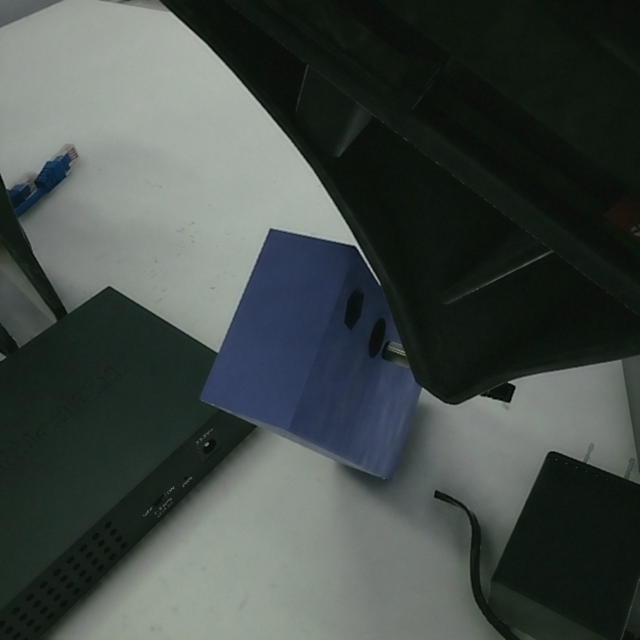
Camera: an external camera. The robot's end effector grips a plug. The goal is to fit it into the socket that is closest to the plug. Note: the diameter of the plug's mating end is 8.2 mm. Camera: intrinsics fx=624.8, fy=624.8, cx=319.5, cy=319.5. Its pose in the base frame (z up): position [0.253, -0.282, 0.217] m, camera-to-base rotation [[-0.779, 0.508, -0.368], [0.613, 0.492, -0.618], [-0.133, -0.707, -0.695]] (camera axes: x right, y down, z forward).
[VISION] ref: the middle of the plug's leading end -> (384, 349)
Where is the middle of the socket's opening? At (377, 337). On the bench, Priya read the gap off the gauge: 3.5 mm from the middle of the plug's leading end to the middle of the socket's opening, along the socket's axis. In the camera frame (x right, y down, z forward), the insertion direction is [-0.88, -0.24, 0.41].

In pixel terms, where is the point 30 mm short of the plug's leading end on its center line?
(490, 386)
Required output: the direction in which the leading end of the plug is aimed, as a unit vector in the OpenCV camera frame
[-0.89, -0.31, 0.34]
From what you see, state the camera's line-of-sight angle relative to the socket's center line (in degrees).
71°
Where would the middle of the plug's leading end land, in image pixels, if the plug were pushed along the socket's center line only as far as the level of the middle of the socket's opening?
(373, 346)
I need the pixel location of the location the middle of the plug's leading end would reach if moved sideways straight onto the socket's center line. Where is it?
(388, 340)
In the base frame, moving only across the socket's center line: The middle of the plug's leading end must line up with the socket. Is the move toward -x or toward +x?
-x
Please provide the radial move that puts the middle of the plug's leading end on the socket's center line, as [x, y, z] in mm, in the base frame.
[-2.6, -1.2, 0.6]
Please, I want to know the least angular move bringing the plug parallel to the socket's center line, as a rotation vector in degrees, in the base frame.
[5, 2, 0]
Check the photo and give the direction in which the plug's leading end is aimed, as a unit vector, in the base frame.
[0.41, -0.91, 0.10]
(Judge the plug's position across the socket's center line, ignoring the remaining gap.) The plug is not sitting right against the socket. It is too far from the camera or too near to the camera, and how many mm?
Too near to the camera, by 1.4 mm.
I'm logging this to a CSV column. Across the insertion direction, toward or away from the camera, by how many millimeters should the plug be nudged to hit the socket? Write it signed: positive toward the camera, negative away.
-1.4
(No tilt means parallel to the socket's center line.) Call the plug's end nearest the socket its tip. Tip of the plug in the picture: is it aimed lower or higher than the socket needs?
higher
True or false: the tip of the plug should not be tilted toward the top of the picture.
True
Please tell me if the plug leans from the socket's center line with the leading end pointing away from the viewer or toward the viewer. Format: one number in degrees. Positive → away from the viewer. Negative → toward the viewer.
-4
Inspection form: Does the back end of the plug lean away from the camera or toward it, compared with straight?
The back end leans 4° away from the camera.
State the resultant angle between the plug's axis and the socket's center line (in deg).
6°
